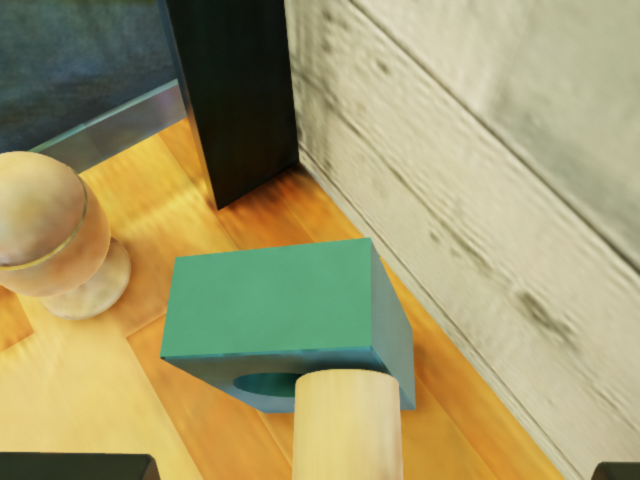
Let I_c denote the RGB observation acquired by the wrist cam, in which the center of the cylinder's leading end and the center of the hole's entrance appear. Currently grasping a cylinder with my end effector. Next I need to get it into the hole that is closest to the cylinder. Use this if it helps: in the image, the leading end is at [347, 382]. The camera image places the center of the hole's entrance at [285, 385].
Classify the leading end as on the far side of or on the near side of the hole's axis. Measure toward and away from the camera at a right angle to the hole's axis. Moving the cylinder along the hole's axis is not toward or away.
Near side

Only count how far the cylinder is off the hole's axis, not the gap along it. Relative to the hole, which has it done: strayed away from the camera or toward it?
toward

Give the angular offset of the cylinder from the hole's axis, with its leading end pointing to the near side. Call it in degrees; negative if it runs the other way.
-1

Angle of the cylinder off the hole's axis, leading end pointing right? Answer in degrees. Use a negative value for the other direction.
-1
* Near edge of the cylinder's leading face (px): [350, 367]
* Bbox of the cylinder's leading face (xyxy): [295, 368, 398, 394]
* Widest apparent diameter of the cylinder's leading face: 103 px
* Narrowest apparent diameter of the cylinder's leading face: 26 px
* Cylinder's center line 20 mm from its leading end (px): [347, 457]
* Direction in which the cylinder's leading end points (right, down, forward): [0.02, -0.88, 0.47]
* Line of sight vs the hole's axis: 77°
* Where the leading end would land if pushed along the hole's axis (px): [347, 371]
